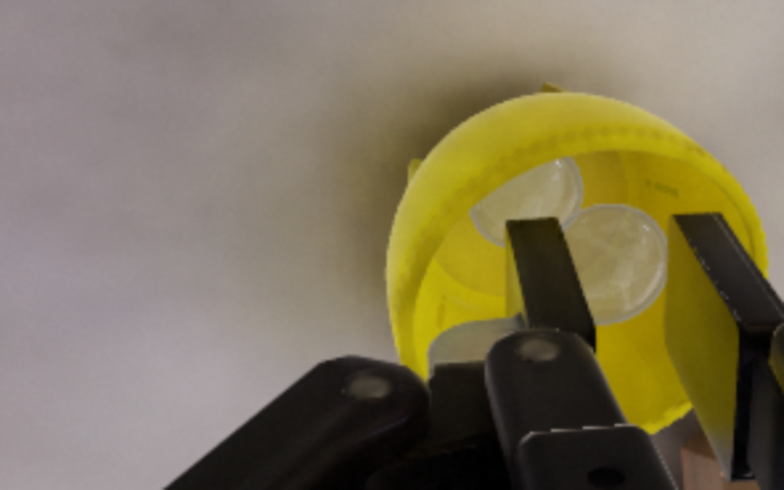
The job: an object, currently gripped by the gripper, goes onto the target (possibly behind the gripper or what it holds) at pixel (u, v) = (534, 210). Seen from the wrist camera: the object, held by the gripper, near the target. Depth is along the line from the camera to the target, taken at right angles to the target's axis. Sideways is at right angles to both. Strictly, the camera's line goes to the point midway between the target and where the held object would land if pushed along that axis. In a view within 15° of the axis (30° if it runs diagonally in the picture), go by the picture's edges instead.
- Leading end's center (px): (602, 255)
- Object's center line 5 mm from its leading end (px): (608, 275)
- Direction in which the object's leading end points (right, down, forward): [-0.04, -0.56, 0.83]
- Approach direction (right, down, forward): [-0.19, -0.49, 0.85]
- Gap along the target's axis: 23.7 mm
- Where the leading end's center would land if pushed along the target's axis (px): (554, 183)
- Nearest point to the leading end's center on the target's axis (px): (579, 284)
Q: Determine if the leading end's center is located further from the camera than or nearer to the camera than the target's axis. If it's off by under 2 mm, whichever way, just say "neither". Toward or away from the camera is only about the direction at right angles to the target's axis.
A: Nearer
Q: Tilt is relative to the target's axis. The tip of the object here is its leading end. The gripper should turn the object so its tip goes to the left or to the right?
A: So the tip goes to the left.
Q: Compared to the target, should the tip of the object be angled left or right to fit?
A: Left.
